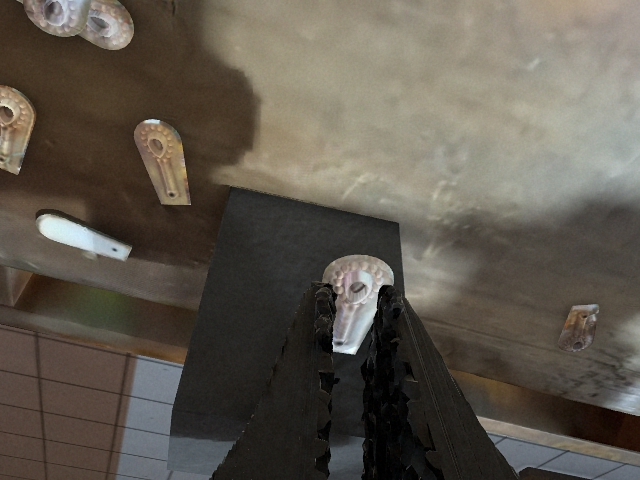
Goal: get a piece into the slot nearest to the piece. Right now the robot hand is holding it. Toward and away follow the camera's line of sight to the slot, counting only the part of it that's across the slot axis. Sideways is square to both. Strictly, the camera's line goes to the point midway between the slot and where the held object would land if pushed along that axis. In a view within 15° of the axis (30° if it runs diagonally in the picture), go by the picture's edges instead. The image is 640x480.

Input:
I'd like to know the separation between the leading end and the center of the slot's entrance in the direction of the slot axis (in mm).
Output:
10.7 mm
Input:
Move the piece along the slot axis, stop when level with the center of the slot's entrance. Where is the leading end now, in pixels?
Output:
(321, 375)
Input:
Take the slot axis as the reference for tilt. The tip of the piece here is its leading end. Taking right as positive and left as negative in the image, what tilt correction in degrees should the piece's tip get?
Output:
-4.3°
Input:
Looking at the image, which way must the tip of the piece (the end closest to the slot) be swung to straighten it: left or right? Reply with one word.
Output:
left
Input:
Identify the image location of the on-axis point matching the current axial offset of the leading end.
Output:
(324, 354)
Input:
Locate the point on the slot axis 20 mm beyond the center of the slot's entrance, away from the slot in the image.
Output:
(337, 328)
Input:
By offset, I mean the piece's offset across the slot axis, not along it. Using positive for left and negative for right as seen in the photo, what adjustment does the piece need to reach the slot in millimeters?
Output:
+1.4 mm
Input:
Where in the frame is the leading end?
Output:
(334, 350)
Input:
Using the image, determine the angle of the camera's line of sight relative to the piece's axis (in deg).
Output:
33.4 deg
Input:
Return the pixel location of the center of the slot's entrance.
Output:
(312, 380)
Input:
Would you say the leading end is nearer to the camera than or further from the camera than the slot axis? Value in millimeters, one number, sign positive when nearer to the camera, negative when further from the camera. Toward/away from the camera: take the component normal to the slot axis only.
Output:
-1.9
